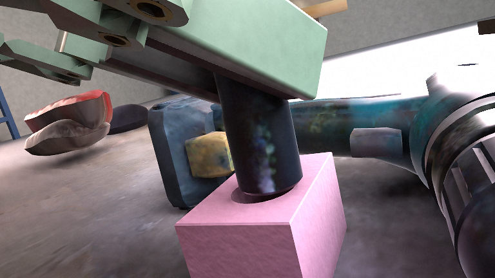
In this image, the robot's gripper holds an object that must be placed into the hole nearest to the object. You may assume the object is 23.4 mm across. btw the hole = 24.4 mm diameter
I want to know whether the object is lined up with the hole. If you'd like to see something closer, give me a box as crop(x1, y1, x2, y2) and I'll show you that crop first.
crop(180, 30, 380, 230)
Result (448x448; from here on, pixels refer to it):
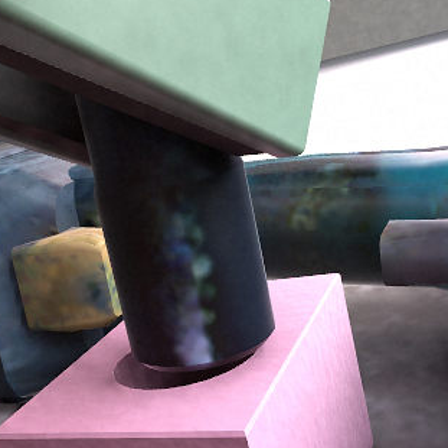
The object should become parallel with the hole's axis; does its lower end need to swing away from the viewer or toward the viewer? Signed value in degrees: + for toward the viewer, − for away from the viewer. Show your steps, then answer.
If it were straight, the object would be seen about 70° from end-on
It's seen about 70° from end-on
Its top leans 70 - 70 = 0°
Final answer: 0
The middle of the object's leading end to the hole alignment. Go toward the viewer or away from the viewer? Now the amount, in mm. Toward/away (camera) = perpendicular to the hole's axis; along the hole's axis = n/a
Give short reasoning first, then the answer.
Lower end at (204, 345), hole at (185, 355)
Gap along the axis ≈ 1.2 mm
Pushed straight in, it lands at (206, 352)
Its miss has a component of 2.2 px toward the viewer
Scale that way ≈ 2.2 px/mm
Offset = 2.2 / 2.2 = 1.0 mm
Final answer: 1.0 mm away
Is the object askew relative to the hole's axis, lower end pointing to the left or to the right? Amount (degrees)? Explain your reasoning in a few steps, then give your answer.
Lower end at (204, 345)
30 mm back along its center line: (164, 162)
If it were straight, that would be at (160, 163)
The difference has a component of 4.8 px to the right
At about 6.54 px/mm, that's 4.8 / 6.54 = 0.7 mm
Its top leans asin(0.7 / 30) = 1° that way, so its lower end points to the left
Final answer: 1 deg left
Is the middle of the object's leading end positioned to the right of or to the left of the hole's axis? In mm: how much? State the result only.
3.4 mm right
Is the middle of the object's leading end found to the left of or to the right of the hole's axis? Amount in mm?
3.4 mm right
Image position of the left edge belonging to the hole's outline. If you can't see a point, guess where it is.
(112, 373)
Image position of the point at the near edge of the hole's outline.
(191, 384)
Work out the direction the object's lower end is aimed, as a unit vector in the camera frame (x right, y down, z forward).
[0.22, 0.96, 0.19]
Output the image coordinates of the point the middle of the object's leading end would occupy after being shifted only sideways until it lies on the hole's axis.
(183, 348)
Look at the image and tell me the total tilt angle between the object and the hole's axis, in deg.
1
